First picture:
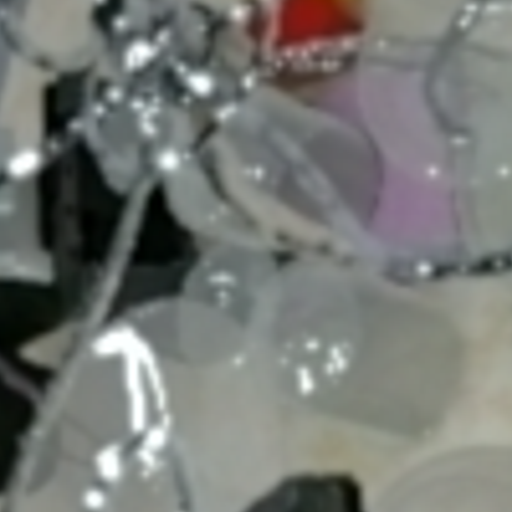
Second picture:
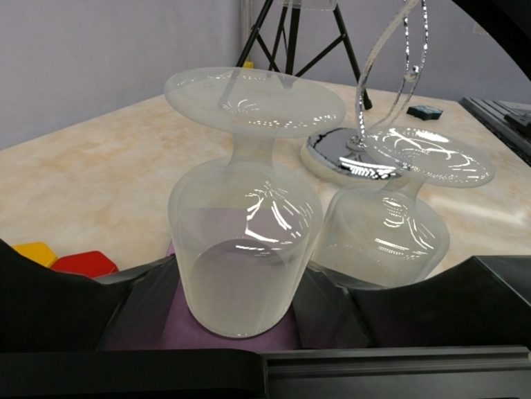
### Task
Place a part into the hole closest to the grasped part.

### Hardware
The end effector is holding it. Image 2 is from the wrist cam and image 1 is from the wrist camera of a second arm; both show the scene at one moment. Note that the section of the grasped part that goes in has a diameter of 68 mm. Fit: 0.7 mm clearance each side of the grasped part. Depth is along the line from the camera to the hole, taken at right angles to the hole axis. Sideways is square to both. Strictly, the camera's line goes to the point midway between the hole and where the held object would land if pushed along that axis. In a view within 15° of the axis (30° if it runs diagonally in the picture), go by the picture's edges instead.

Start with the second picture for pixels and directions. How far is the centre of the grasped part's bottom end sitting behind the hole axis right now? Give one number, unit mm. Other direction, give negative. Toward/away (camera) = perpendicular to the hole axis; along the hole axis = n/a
0
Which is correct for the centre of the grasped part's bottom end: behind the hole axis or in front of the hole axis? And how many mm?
0 mm
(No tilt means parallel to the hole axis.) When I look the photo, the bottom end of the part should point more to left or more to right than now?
right
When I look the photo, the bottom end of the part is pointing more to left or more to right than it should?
left
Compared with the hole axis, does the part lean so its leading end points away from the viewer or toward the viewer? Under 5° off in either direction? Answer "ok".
ok
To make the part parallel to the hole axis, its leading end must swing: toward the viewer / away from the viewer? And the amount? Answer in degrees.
1° toward
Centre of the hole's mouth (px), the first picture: (325, 195)
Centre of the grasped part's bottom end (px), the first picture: (323, 194)
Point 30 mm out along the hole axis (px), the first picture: (282, 174)
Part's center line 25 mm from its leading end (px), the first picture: (286, 180)
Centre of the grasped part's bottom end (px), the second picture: (240, 278)
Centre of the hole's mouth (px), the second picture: (240, 280)
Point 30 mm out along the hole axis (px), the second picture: (240, 251)
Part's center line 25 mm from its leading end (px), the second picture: (243, 255)
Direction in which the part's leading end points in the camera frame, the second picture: [-0.12, 0.76, 0.64]
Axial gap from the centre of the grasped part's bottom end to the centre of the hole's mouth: 2 mm
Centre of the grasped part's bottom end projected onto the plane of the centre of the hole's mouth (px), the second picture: (240, 280)
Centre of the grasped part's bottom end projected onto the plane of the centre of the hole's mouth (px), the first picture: (325, 195)
